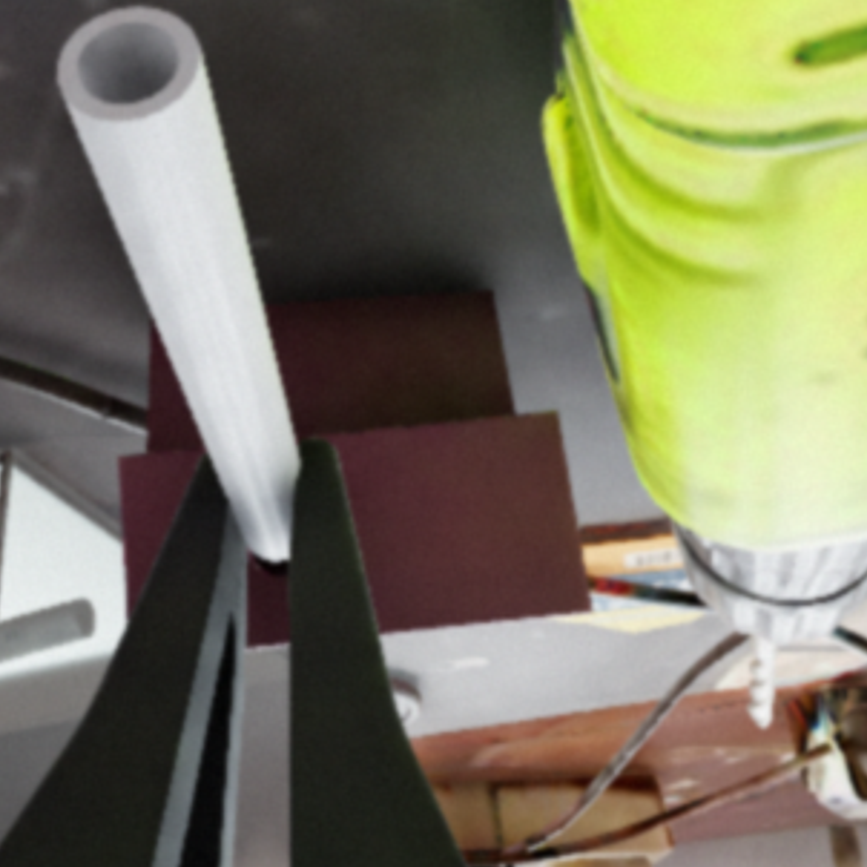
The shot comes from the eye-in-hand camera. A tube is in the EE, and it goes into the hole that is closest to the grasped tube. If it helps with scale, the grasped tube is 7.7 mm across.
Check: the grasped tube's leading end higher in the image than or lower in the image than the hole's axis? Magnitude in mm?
Higher, 0.5 mm

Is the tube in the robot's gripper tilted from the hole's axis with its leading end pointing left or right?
Right

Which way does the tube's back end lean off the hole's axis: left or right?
Left

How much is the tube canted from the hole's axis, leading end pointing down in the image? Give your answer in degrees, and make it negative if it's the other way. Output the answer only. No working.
15

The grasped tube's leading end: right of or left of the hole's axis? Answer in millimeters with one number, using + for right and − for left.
0.2

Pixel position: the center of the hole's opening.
[280, 538]

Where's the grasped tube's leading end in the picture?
[277, 523]

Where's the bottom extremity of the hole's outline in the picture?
[280, 576]

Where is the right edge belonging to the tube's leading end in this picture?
[314, 522]

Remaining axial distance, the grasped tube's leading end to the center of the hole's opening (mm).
Hard to tell from nearly end-on: probably 14 to 31 mm. A side view would help.

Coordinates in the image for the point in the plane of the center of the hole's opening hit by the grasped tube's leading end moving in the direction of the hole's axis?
[281, 533]

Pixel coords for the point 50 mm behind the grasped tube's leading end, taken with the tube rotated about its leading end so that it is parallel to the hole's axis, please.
[262, 486]
